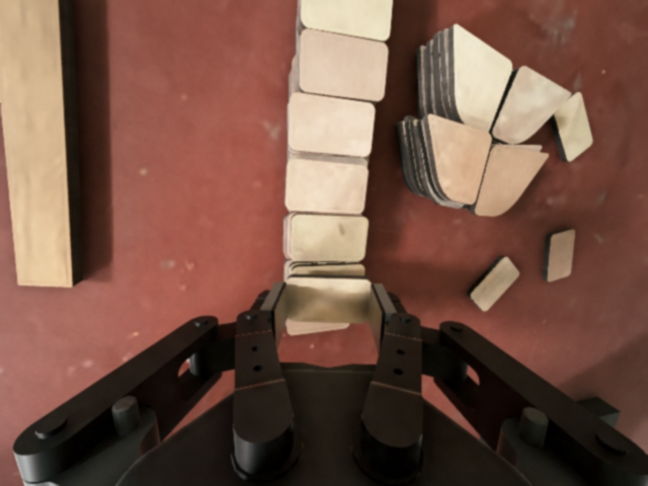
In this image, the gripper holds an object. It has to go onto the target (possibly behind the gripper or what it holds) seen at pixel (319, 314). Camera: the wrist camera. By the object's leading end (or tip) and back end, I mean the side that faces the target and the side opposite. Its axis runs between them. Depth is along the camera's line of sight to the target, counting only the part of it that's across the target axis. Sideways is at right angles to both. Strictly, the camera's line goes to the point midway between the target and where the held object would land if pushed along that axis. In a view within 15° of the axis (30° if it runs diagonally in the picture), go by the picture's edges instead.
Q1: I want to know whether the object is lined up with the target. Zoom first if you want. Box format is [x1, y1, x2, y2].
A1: [240, 190, 440, 390]
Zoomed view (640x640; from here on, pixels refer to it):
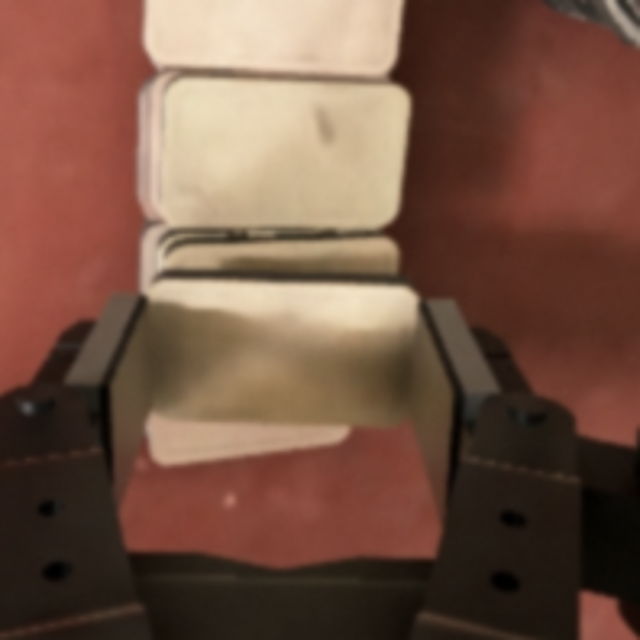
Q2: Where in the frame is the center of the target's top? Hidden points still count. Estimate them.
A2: [254, 399]
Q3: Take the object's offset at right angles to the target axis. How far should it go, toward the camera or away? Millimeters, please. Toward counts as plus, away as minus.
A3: -29.4 mm
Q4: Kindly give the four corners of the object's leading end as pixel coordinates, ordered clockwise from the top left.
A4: [149, 267], [418, 274], [406, 413], [153, 405]
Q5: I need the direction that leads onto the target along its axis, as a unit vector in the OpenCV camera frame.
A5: [-0.24, -0.25, 0.94]
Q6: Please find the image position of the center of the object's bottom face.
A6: [281, 342]
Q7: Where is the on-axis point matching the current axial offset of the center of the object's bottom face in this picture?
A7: [295, 488]
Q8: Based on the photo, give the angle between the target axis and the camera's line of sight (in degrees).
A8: 32°
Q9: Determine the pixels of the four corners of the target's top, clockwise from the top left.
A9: [148, 351], [355, 331], [350, 442], [150, 469]
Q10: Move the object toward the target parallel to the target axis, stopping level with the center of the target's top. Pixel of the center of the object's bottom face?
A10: [241, 273]
